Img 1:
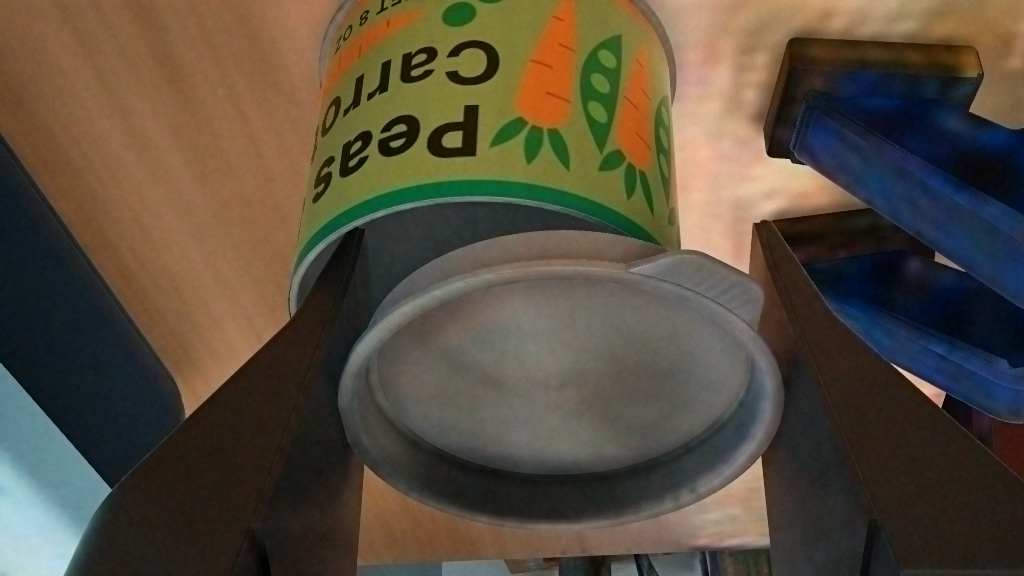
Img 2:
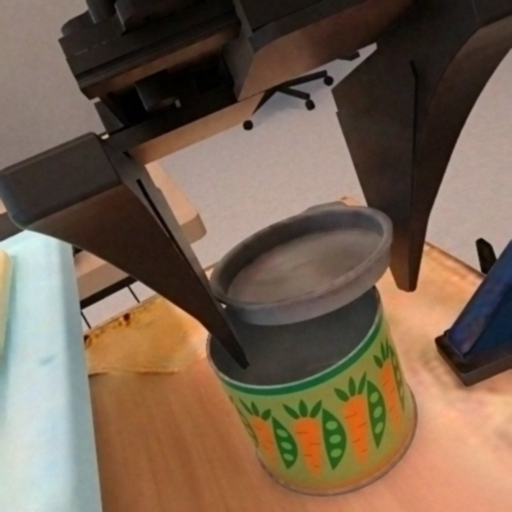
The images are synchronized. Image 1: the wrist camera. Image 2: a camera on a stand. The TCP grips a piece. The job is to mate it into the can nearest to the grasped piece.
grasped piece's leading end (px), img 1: (558, 365)
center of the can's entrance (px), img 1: (486, 323)
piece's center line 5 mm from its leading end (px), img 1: (559, 391)
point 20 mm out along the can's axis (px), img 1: (482, 432)
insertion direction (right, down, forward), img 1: [0.02, -0.81, 0.58]
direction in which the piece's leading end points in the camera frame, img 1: [0.01, -0.75, 0.66]
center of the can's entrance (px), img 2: (290, 318)
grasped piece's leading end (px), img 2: (306, 273)
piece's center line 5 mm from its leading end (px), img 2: (301, 261)
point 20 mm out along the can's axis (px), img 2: (271, 273)
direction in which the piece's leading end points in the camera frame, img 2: [0.35, 0.85, 0.39]
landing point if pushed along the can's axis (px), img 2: (315, 298)
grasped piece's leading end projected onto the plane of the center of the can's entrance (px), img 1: (559, 305)

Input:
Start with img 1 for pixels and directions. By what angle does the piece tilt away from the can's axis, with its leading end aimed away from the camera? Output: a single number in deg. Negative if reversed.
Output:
6

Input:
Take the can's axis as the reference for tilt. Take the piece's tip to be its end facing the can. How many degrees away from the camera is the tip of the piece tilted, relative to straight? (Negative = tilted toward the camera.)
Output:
6°

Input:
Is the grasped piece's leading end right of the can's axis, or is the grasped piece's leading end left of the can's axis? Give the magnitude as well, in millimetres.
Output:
right, 11 mm

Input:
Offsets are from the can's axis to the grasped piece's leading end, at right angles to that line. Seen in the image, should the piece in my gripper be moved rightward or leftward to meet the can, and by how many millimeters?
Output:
Leftward, 11 mm

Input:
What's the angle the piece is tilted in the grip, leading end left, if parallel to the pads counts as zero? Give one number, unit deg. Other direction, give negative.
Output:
0

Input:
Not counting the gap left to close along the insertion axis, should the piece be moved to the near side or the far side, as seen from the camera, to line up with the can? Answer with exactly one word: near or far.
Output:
far

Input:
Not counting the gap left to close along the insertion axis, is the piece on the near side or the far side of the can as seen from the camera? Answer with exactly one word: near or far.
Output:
near

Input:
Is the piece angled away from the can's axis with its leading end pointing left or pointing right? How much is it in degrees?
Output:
left, 1 degree

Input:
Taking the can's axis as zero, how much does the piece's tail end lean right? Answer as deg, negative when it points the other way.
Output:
1

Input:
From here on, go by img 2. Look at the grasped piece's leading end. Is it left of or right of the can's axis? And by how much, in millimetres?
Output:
right, 11 mm

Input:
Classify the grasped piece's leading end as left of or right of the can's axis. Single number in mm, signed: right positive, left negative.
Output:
11

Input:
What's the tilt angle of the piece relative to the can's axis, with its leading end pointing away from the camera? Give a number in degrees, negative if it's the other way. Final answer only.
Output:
-6
